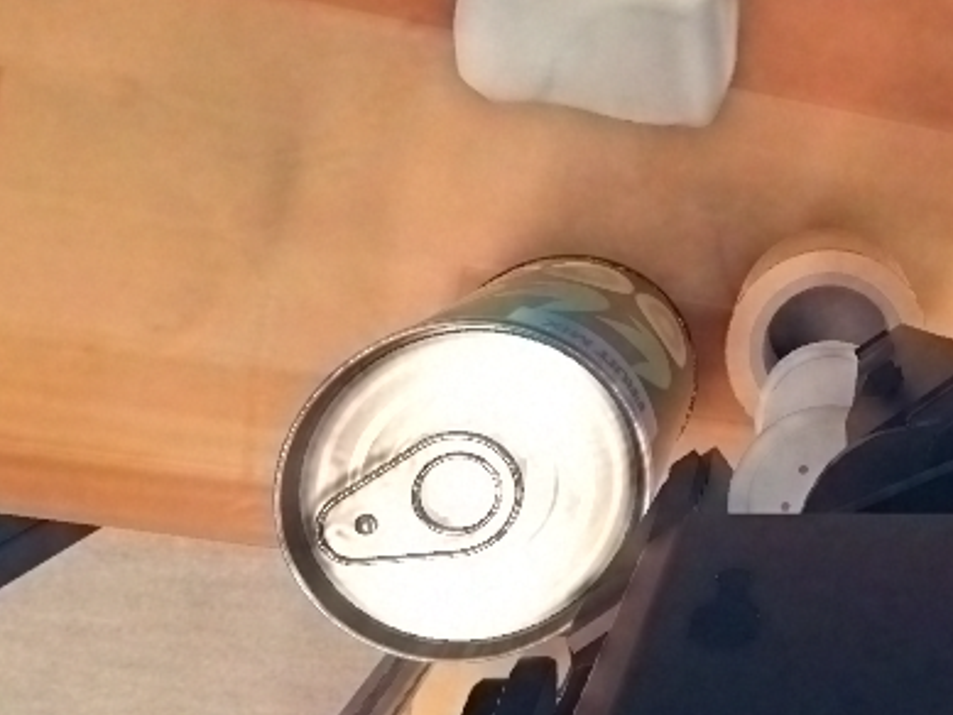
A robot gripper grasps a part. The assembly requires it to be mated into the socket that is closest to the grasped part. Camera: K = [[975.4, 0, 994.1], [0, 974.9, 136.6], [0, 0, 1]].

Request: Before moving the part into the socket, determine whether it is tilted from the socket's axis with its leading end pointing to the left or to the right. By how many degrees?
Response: 1.2 degrees right

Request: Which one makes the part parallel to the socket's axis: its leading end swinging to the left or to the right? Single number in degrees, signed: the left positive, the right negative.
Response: 1.2

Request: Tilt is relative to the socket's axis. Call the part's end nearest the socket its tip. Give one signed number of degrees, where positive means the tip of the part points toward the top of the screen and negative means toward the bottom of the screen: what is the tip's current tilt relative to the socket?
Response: -1.9

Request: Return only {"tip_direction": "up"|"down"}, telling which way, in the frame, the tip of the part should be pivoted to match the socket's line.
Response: {"tip_direction": "up"}

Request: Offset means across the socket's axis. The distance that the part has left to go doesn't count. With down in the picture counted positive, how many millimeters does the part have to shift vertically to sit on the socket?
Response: -5.5 mm
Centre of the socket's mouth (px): (828, 348)
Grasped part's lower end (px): (829, 410)
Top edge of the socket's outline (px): (827, 285)
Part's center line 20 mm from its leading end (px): (828, 440)
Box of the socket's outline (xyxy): [762, 285, 892, 411]
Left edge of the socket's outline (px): (762, 351)
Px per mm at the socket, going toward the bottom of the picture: 4.2
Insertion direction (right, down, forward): [-0.18, -0.04, 0.98]
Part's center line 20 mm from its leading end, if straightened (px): (830, 444)
